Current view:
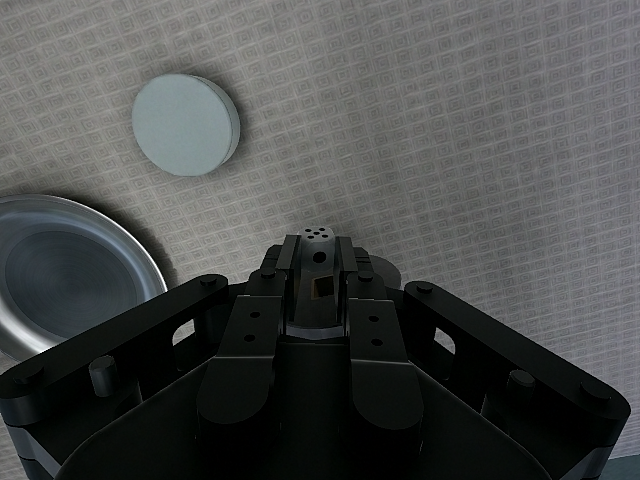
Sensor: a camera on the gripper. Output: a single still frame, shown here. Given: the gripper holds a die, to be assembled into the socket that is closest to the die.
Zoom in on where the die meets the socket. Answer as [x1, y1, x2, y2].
[270, 220, 380, 330]
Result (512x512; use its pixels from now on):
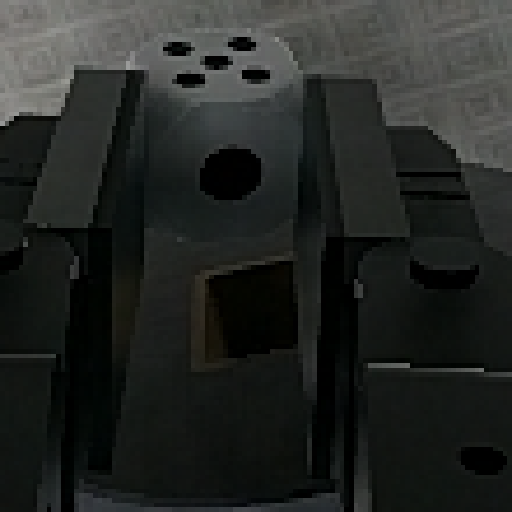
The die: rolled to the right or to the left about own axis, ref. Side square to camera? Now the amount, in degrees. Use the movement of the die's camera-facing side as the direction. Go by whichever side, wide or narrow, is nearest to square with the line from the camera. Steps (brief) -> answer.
Across its leading end, its midline runs from (135, 208) to (290, 194)
Square to the camera, that would run from (134, 200) to (292, 203)
So it's rolled about 12° to the right
So: Right, 12°
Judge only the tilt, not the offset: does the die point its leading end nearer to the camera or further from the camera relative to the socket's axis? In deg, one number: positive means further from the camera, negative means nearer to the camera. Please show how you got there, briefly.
If it were straight, the die would be seen about 65° from end-on
It's seen about 57° from end-on
Its rear end leans 65 - 57 = 8° nearer to the camera, so its leading end points further from the camera
So: 8
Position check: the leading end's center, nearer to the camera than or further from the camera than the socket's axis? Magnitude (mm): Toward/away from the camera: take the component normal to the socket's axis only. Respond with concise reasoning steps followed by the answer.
Leading end at (213, 201), socket at (291, 300)
Gap along the axis ≈ 12.0 mm
Pushed straight in, it lands at (239, 300)
Its miss has a component of 13.0 px further from the camera
Scale that way ≈ 4.65 px/mm
Offset = 13.0 / 4.65 = 2.8 mm
So: Further, 2.8 mm
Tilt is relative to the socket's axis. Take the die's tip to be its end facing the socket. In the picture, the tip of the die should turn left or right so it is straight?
right
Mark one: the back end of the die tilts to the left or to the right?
right
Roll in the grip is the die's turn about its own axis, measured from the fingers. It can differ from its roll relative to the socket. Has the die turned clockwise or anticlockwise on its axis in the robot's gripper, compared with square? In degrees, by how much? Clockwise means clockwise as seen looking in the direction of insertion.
Anticlockwise, 13°
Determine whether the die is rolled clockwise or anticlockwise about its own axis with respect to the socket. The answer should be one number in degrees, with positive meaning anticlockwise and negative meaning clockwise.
11
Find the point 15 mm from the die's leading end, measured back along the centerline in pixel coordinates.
(216, 74)
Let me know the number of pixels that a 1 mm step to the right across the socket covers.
9.5
